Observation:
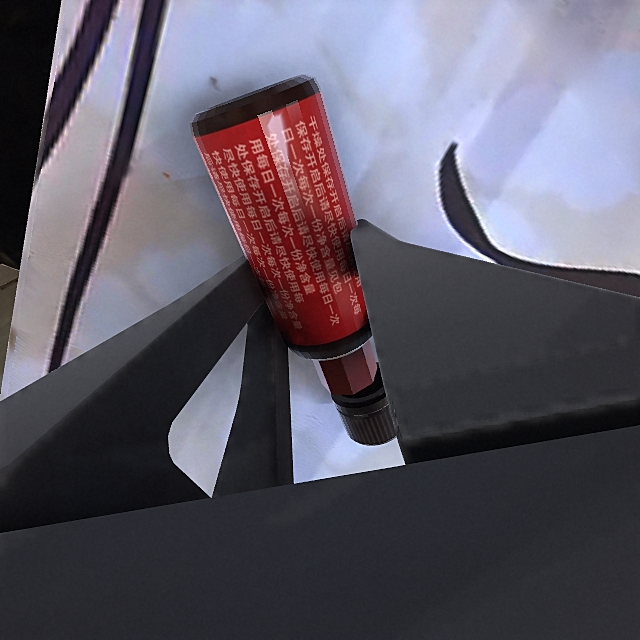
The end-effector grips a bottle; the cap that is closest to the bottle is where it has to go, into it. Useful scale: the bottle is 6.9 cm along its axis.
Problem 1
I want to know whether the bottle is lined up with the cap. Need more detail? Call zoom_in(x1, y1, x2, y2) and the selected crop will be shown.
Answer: zoom_in(140, 160, 480, 500)
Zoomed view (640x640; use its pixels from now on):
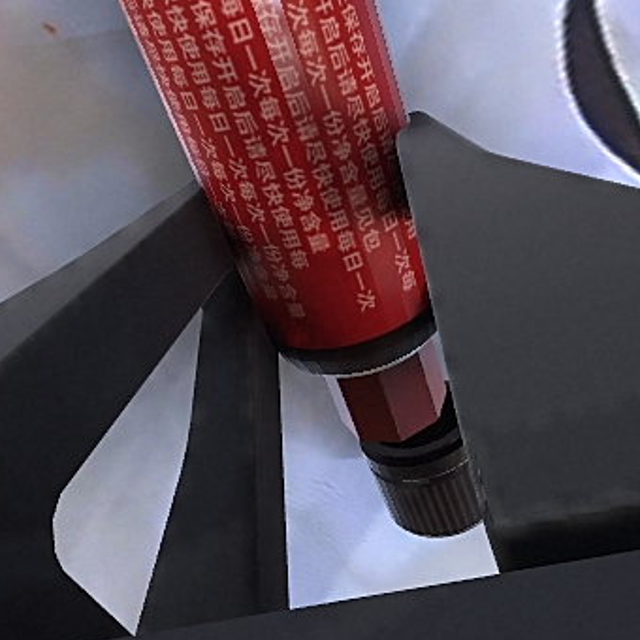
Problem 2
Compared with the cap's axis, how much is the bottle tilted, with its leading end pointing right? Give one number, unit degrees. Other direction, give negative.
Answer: -1
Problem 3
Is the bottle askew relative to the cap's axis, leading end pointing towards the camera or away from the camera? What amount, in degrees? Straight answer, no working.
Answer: 6° away
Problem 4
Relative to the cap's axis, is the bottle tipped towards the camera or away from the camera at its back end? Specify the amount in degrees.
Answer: 6° towards
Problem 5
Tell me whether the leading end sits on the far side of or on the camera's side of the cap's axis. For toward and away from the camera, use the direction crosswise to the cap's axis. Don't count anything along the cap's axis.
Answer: camera's side
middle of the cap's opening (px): [418, 416]
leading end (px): [393, 405]
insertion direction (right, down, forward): [0.33, 0.84, 0.42]
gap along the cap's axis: 8 mm
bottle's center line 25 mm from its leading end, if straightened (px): [334, 250]
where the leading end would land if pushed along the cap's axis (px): [410, 446]
